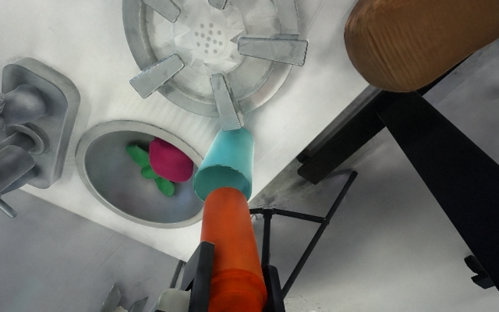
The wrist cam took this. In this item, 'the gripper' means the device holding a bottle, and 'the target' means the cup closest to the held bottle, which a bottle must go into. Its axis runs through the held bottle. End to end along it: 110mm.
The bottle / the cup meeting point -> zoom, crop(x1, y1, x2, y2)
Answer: crop(90, 72, 330, 312)
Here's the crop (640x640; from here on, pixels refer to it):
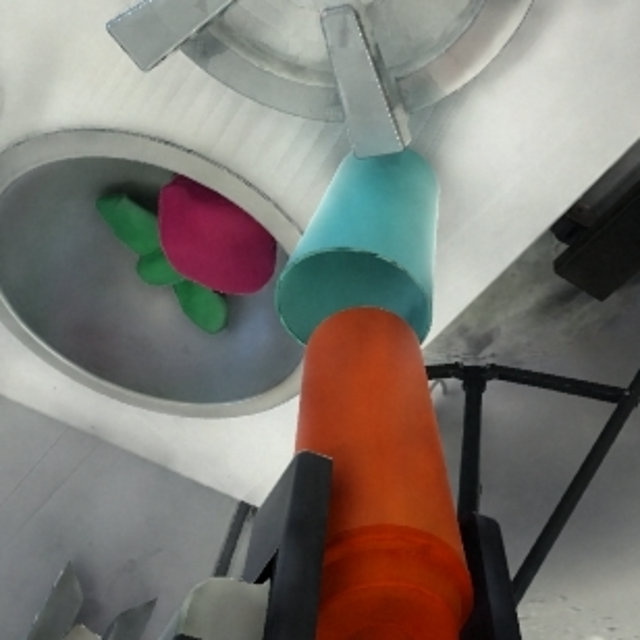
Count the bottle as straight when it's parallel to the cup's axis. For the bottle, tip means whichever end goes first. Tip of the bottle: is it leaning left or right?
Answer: Left.
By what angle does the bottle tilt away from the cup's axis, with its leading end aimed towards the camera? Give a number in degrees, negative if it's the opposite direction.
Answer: -18.2
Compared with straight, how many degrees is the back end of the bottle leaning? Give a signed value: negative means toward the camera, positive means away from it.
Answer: -18.2°
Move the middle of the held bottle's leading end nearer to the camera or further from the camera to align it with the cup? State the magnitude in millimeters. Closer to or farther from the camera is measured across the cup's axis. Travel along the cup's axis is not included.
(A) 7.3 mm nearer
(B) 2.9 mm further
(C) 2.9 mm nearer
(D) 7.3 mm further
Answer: A
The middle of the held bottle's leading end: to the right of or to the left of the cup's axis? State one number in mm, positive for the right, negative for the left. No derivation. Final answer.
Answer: 6.3
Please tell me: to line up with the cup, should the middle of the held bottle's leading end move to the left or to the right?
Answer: Left
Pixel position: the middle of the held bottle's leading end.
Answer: (363, 356)
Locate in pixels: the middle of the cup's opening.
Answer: (352, 311)
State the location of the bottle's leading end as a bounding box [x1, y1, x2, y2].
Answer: [305, 304, 420, 405]
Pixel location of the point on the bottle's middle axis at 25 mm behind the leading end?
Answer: (366, 408)
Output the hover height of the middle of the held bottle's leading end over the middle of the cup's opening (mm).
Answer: 9.5
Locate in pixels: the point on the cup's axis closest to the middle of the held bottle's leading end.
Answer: (346, 334)
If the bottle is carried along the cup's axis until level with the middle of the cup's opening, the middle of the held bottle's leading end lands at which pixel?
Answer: (368, 333)
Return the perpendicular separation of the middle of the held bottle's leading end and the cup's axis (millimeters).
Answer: 9.7
